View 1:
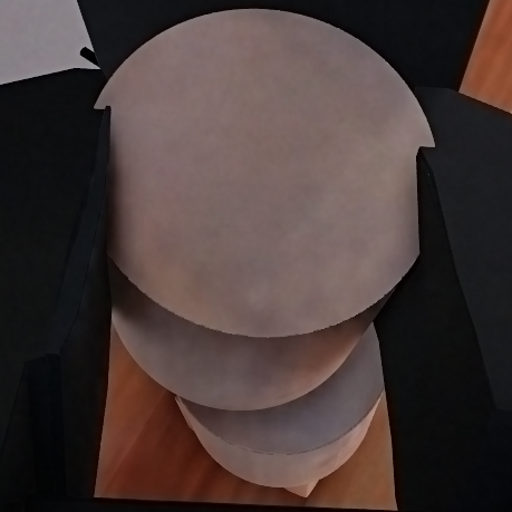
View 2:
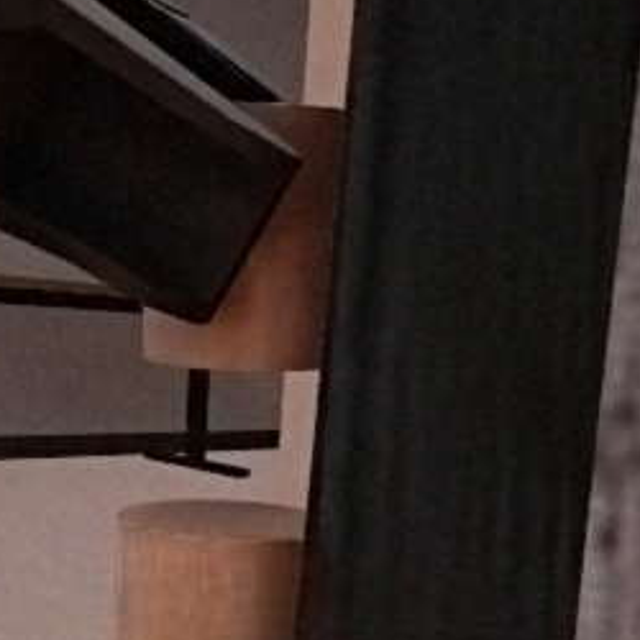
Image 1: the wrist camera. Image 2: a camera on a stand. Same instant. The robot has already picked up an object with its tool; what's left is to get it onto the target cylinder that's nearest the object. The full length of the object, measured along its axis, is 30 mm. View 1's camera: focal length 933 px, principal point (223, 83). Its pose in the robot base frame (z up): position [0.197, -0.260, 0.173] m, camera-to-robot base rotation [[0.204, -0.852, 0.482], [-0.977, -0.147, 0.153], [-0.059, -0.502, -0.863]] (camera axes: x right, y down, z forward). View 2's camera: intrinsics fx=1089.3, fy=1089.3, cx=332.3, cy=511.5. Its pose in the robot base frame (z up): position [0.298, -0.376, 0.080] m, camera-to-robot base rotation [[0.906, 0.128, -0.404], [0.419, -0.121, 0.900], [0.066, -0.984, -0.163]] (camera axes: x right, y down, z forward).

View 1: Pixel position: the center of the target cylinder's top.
(277, 332)

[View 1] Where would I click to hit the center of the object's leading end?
(238, 272)

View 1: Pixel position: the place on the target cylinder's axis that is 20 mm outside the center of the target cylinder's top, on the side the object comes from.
(276, 282)

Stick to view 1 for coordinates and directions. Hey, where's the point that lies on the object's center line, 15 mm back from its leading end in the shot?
(248, 223)

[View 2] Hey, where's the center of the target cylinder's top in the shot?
(230, 517)

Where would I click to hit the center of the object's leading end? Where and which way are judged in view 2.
(255, 356)

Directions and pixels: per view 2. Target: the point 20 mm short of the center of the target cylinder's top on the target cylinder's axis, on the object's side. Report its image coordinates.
(238, 363)

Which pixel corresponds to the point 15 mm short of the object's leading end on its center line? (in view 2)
(255, 238)

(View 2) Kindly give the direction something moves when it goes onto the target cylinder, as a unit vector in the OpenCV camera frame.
[-0.07, 0.98, 0.16]

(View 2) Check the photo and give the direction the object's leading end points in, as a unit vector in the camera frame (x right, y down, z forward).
[-0.02, 0.97, 0.26]

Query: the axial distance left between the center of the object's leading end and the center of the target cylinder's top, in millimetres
20.8

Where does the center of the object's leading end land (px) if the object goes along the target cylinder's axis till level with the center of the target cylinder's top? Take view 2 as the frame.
(246, 513)

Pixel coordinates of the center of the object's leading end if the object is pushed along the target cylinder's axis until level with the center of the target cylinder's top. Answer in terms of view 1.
(245, 326)

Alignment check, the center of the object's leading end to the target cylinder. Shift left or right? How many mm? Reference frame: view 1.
4.0 mm right

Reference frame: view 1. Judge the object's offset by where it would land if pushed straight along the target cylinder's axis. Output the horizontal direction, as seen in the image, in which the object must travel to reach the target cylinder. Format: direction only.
right

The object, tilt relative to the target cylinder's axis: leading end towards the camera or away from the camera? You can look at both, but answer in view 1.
away

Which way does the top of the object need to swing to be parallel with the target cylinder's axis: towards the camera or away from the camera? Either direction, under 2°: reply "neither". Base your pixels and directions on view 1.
neither

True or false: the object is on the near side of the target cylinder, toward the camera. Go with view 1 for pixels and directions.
False

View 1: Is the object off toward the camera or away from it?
away

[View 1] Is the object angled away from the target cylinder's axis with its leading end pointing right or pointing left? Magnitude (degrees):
6° left
